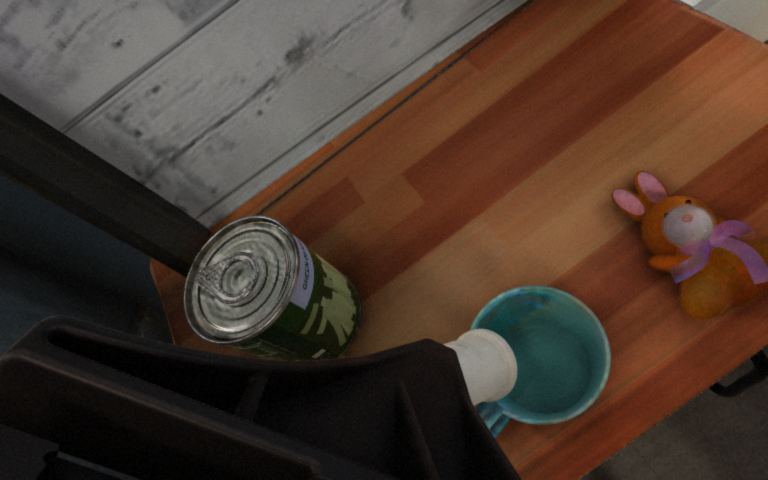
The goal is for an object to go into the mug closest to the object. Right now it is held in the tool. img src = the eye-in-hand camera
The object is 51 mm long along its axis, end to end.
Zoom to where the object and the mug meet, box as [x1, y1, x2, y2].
[330, 110, 700, 480]
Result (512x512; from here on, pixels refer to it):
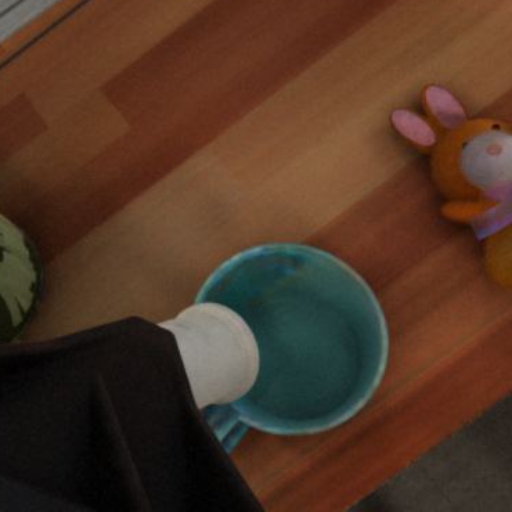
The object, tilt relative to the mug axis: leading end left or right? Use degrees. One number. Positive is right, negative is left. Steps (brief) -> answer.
Leading end at (215, 351)
10 mm back along its center line: (197, 358)
If it were straight, that would be at (208, 344)
The difference has a component of 13.2 px left
At about 3.42 px/mm, that's 13.2 / 3.42 = 3.9 mm
Its rear end leans asin(3.9 / 10) = 23° that way, so its leading end points right
Answer: 23
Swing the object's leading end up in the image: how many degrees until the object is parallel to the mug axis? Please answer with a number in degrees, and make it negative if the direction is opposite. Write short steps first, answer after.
Leading end at (215, 351)
10 mm back along its center line: (197, 358)
If it were straight, that would be at (208, 344)
The difference has a component of 11.8 px down in the image
At about 3.48 px/mm, that's 11.8 / 3.48 = 3.4 mm
Its rear end leans asin(3.4 / 10) = 20° that way, so its leading end points up in the image
Answer: -20
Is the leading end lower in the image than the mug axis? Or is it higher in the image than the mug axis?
Lower
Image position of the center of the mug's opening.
(282, 332)
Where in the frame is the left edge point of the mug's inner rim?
(193, 340)
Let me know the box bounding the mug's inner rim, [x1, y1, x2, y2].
[193, 247, 381, 428]
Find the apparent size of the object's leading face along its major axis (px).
102
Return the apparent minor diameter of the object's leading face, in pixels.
81
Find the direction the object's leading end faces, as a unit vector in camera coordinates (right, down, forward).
[0.68, -0.01, 0.74]
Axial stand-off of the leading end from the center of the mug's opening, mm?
Hard to tell from nearly end-on: probably 0 to 11 mm. A look from the side would settle it.
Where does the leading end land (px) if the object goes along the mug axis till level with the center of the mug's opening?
(220, 356)
